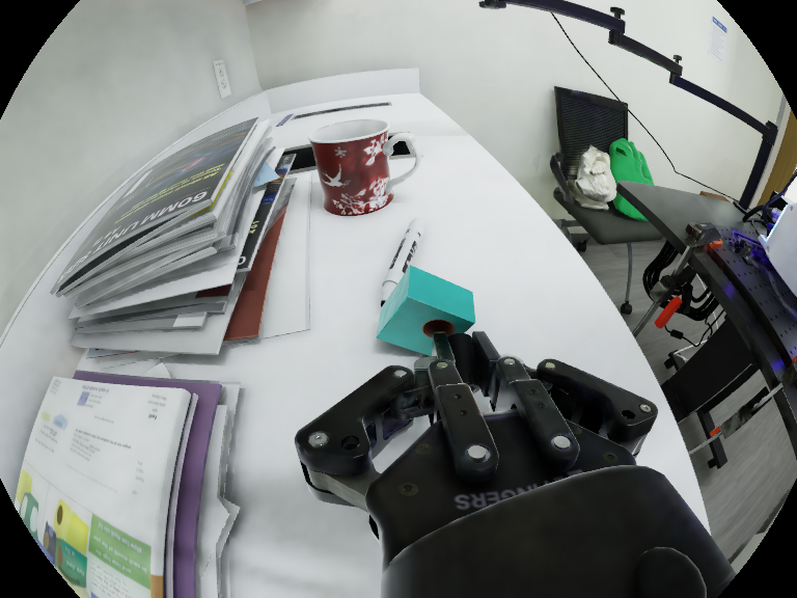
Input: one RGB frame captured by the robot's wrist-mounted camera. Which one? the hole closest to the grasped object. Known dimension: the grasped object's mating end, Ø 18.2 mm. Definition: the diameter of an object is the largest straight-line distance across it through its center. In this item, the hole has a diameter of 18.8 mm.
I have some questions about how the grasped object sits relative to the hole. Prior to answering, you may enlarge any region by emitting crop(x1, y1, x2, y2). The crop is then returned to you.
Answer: crop(410, 280, 530, 400)
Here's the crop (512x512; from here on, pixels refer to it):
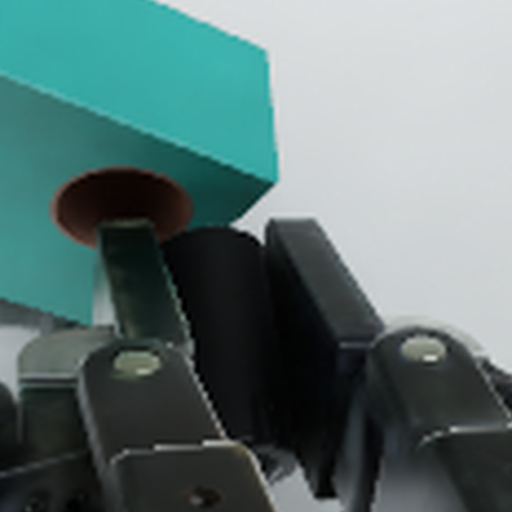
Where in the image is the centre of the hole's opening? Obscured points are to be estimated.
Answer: (121, 211)
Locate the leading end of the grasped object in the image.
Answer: (205, 255)
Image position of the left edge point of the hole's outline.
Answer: (55, 212)
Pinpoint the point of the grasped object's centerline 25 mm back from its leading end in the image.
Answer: (226, 421)
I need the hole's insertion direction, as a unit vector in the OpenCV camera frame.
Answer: [0.09, -0.74, 0.67]
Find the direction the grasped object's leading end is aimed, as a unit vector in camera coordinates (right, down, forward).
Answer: [-0.01, -0.78, 0.62]
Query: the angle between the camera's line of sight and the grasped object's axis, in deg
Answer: 60°
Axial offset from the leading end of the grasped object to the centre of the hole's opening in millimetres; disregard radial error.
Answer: 6 mm
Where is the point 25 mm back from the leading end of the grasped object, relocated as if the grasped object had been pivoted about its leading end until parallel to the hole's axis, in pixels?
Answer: (210, 415)
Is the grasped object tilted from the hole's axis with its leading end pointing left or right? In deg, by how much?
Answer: left, 5°
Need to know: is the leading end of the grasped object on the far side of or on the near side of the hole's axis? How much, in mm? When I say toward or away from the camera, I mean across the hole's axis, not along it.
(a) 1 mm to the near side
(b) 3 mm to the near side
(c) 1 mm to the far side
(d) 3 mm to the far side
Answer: d
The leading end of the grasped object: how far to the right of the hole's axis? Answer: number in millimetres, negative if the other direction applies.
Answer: 12
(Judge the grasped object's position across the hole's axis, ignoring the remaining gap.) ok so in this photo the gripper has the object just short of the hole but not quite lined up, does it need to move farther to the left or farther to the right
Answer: farther to the left
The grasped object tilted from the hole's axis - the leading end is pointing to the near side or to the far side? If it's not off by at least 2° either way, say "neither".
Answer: near side
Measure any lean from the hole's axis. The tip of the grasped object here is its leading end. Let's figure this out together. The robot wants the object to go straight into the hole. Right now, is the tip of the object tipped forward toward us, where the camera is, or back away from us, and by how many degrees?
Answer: Forward toward us, 5 degrees.
